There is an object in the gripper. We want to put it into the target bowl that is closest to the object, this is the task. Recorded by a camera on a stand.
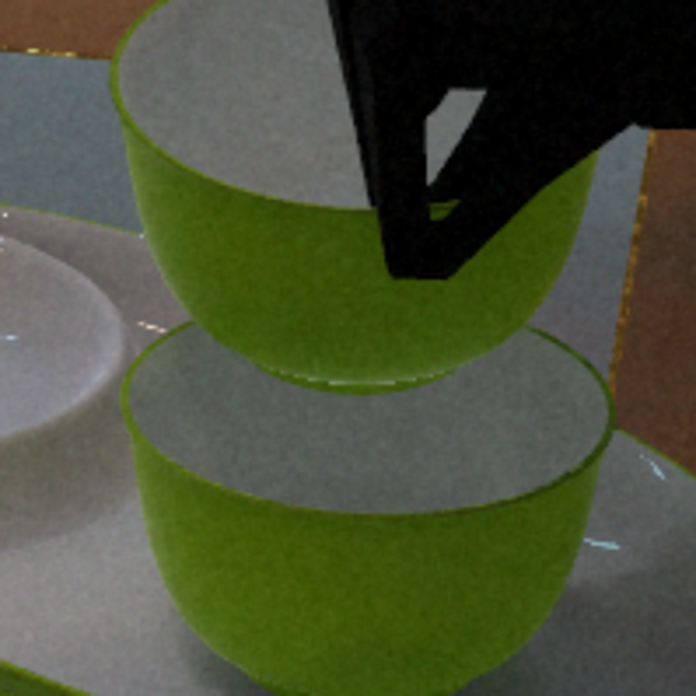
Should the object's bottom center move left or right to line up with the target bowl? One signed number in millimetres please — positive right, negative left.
3.8
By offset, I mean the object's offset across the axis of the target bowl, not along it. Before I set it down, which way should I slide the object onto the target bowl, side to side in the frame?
Right
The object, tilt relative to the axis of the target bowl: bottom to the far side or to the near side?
far side
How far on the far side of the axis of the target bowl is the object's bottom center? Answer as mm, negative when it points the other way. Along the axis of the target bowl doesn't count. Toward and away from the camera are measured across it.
29.3
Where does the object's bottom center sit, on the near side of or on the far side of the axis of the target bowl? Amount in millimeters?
29.3 mm to the far side
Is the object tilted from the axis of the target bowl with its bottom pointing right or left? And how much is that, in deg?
0°
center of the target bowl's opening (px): (368, 398)
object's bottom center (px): (355, 321)
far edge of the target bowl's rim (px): (372, 296)
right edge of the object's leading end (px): (484, 326)
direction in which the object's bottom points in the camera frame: [-0.04, 0.77, 0.63]
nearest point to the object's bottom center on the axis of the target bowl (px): (369, 377)
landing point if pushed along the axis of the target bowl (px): (354, 342)
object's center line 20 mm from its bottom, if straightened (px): (358, 243)
